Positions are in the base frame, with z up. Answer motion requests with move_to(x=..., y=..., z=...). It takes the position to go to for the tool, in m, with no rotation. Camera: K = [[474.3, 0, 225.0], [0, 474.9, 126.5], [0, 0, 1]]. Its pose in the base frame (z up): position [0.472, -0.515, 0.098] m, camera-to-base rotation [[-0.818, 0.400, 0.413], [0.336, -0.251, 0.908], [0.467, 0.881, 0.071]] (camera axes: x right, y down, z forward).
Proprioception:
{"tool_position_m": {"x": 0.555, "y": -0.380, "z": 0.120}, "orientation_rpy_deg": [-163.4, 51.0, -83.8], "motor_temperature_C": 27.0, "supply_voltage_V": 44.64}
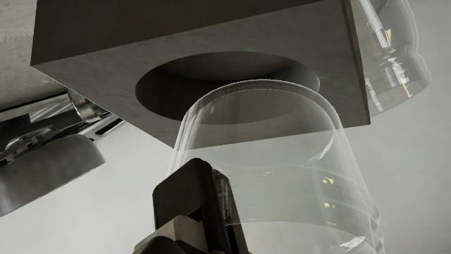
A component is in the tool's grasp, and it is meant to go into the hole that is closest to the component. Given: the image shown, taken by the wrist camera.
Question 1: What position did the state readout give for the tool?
{"x": 0.555, "y": -0.380, "z": 0.120}
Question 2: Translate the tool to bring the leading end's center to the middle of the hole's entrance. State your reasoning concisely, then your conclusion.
Now at {"x": 0.555, "y": -0.380, "z": 0.120}
Move by {"x": 0.005, "y": -0.001, "z": -0.020}
x: 0.555 + 0.005 = 0.560
y: -0.380 - 0.001 = -0.381
z: 0.120 - 0.020 = 0.100
Answer: move_to(x=0.560, y=-0.381, z=0.100)
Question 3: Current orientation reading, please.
[-163.4, 51.0, -83.8]
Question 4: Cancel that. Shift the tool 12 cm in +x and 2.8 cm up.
move_to(x=0.675, y=-0.380, z=0.148)
